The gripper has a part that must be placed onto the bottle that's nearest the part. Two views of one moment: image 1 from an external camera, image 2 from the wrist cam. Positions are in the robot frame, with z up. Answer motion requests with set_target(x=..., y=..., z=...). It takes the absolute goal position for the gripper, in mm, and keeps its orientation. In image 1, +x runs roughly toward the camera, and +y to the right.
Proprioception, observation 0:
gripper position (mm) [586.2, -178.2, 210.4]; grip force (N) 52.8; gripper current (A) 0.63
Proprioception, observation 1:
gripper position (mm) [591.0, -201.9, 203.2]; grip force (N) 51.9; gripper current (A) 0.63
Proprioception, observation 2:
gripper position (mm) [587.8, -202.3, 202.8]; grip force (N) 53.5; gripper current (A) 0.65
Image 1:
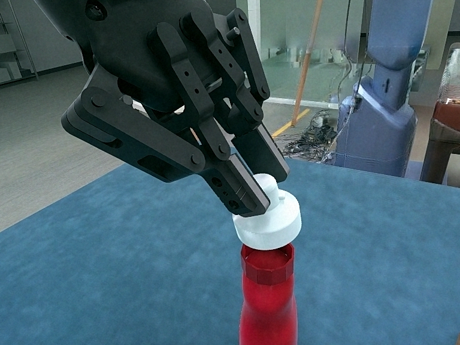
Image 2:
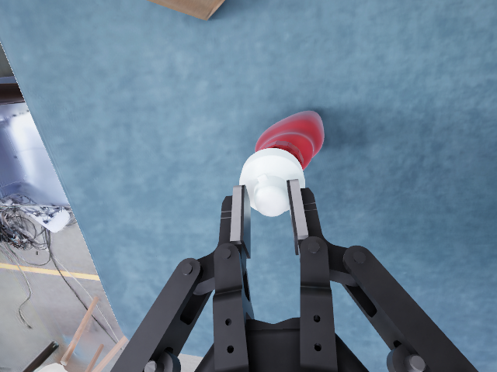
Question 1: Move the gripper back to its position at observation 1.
set_target(x=591.0, y=-201.9, z=203.2)
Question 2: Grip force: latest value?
53.5 N
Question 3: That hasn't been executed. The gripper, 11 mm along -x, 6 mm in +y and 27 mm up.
set_target(x=576.8, y=-196.3, z=229.8)
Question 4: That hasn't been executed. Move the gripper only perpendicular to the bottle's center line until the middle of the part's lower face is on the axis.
set_target(x=589.3, y=-203.5, z=202.8)
